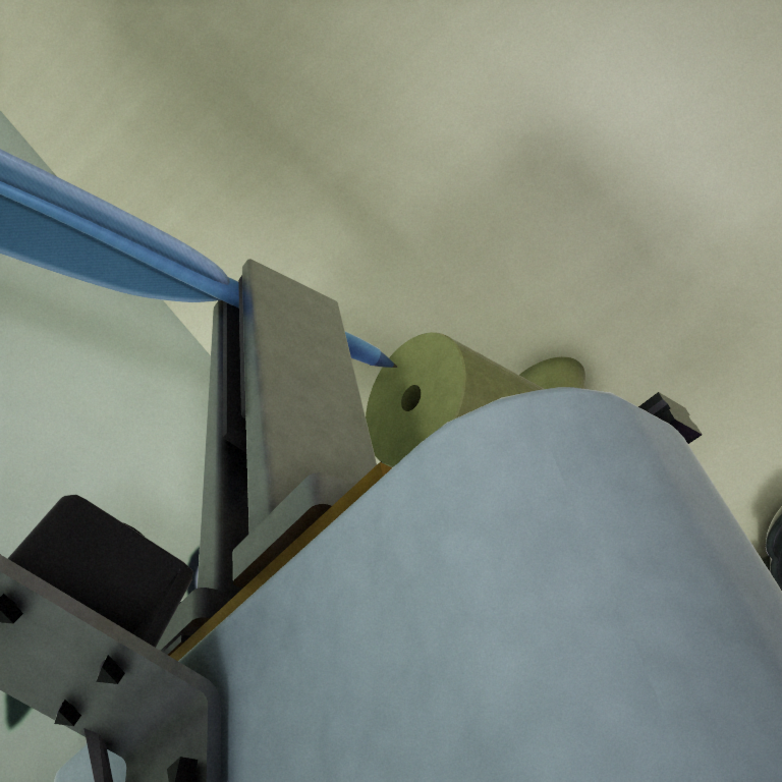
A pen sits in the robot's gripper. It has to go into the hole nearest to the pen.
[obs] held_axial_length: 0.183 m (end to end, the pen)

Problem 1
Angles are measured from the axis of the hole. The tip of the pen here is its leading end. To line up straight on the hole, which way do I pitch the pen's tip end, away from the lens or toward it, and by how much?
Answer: Away from the lens, 4.5°
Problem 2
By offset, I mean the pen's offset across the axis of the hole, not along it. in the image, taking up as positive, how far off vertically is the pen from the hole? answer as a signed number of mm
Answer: +7.2 mm
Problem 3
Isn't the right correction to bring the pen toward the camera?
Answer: Yes
